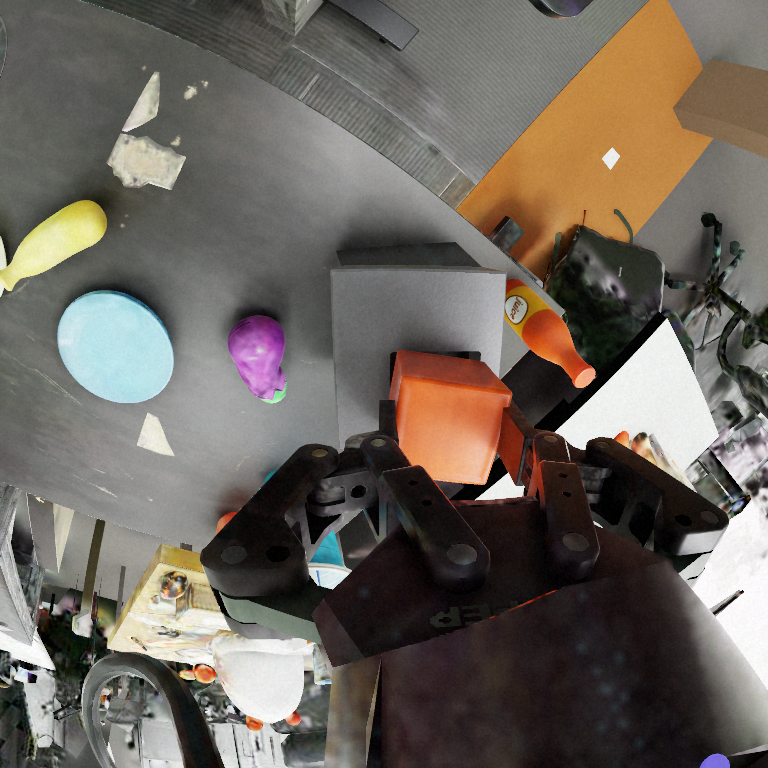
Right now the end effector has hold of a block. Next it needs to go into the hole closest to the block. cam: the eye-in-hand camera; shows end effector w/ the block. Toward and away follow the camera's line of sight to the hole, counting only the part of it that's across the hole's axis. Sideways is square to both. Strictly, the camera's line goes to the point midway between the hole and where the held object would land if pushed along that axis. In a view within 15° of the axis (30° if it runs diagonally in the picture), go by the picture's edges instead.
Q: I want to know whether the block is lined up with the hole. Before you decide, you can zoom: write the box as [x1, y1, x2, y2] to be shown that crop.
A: [340, 300, 520, 480]
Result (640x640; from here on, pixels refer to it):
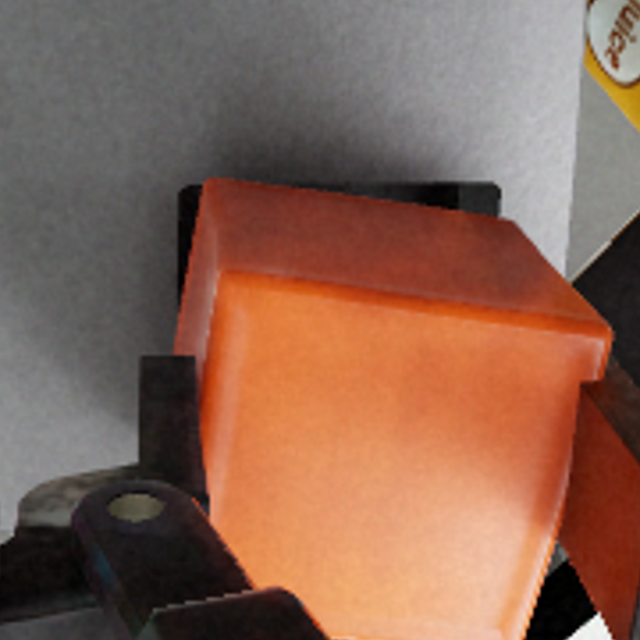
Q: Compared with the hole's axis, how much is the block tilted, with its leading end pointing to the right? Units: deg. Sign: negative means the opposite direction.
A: 0
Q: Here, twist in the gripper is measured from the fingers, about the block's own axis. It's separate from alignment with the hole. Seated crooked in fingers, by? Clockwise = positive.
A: +9°
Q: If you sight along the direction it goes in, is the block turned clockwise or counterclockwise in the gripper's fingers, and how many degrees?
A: Clockwise, 9 degrees
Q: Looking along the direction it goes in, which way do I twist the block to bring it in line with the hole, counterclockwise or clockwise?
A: Twist it 9° counterclockwise.
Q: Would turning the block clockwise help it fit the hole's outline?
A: No.
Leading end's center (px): (333, 341)
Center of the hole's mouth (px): (336, 334)
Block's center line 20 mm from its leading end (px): (353, 397)
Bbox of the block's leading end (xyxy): [154, 170, 517, 494]
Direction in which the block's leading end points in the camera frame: [-0.01, -0.35, 0.94]
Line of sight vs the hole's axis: 22 degrees
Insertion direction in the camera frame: [-0.01, -0.33, 0.94]
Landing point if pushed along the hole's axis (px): (332, 336)
